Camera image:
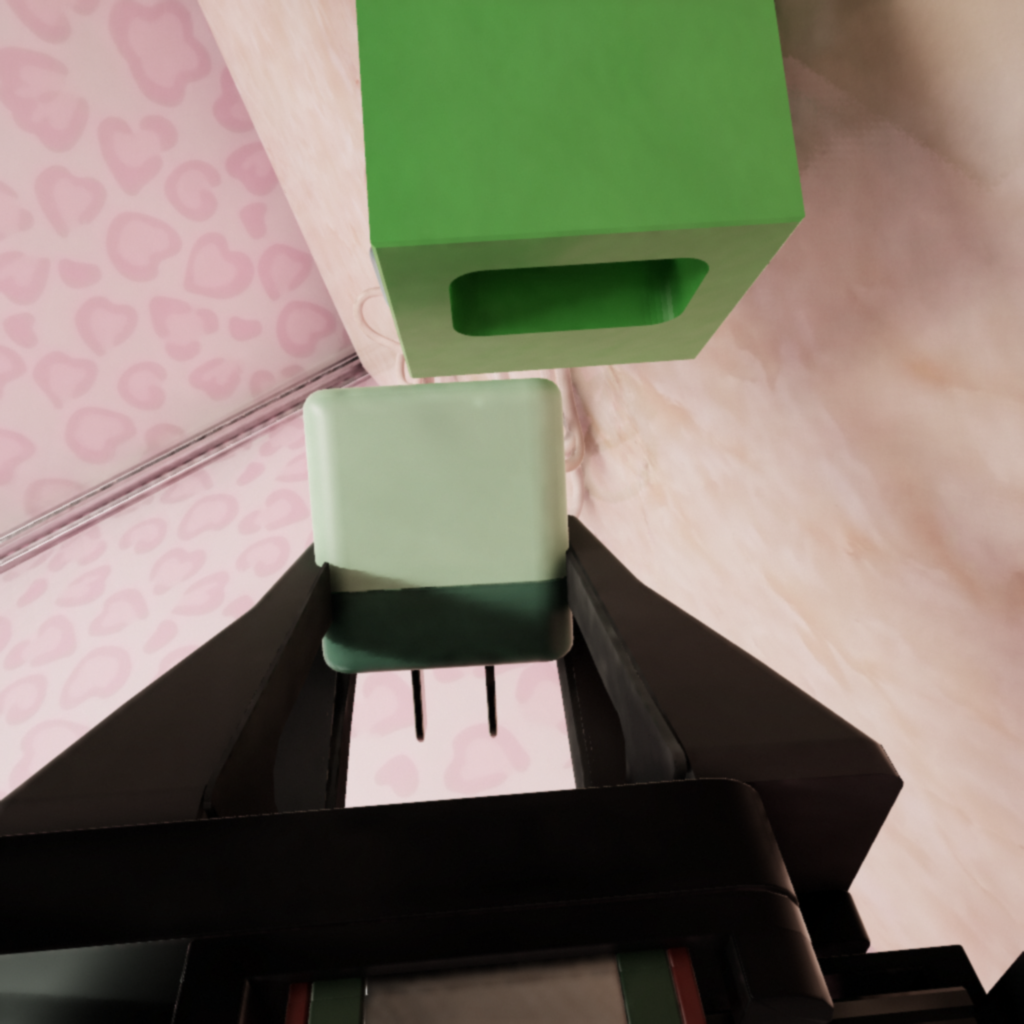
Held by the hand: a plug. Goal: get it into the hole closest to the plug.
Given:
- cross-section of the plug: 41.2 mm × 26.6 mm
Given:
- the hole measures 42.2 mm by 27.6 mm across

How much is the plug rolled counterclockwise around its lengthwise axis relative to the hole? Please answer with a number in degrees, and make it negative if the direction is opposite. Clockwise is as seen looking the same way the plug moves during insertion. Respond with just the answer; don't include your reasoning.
+2

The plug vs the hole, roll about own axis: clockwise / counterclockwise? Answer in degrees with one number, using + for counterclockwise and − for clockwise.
+2

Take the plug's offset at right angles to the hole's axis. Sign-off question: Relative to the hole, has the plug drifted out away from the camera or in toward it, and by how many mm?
In toward the camera, 1 mm

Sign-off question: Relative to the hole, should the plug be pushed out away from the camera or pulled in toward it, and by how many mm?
Out away from the camera, 1 mm

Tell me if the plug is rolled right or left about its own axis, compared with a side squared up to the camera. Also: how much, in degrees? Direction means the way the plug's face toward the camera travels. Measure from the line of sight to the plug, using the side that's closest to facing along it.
left, 4°

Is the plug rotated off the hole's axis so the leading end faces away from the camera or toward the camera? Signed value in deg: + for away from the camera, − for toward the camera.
-15

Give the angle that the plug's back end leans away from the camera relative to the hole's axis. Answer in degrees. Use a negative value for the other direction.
+15

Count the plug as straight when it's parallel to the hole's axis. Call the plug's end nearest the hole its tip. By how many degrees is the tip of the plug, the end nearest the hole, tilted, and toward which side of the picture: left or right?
2° to the right

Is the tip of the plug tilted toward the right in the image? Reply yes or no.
yes

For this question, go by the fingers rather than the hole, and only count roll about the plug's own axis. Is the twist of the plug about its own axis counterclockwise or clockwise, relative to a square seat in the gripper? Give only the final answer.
counterclockwise
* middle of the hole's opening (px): (573, 300)
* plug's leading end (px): (435, 386)
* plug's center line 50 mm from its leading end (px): (453, 673)
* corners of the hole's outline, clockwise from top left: (447, 272), (718, 255), (675, 323), (454, 338)
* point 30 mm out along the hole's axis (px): (590, 471)
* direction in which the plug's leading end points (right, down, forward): [-0.05, -0.99, -0.12]
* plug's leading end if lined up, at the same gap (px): (581, 374)
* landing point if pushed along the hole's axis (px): (430, 311)
